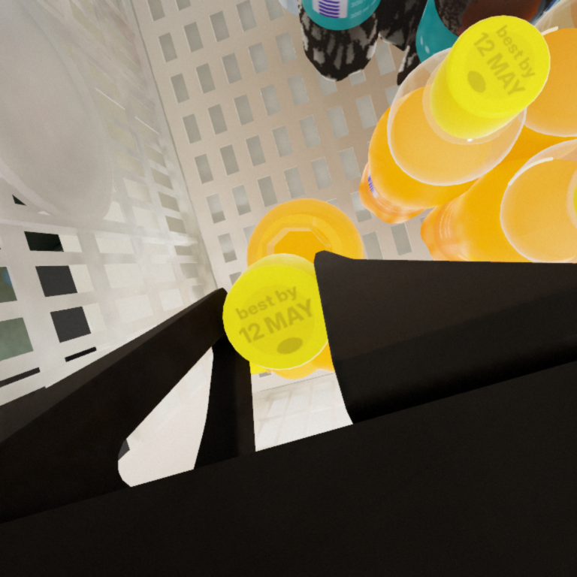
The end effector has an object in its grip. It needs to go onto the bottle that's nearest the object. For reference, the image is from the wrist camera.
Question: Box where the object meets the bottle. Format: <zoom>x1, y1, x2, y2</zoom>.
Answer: <zoom>180, 150, 440, 410</zoom>
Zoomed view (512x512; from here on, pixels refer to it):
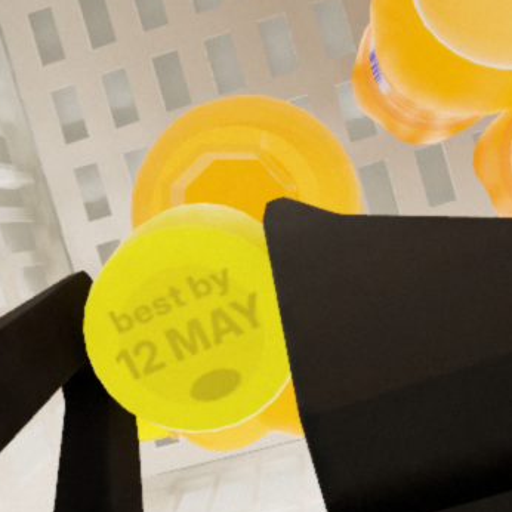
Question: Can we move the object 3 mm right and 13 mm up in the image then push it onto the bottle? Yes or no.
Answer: No. Tilt the object's tail end 2.6° left and 9.7° up in the image, pivoting on its leading end. Then make that move, and push it straight on.
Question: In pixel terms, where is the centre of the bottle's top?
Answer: (227, 210)
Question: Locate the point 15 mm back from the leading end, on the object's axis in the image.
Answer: (193, 326)
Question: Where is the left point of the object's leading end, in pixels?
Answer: (112, 294)
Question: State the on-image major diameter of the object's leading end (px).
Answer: 184 px
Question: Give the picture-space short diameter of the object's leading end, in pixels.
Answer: 175 px
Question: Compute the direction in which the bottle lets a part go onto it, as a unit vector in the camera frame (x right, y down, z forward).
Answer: [0.12, -0.08, 0.99]
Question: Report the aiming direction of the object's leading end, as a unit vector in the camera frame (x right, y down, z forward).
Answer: [0.08, -0.25, 0.97]
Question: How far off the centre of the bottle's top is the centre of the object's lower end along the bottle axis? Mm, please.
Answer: Can't tell exactly from nearly end-on: roughly 6 to 19 mm. A look from the side would help.
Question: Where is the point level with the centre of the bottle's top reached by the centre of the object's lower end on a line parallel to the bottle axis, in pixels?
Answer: (211, 288)
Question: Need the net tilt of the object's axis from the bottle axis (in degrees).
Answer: 10.0°
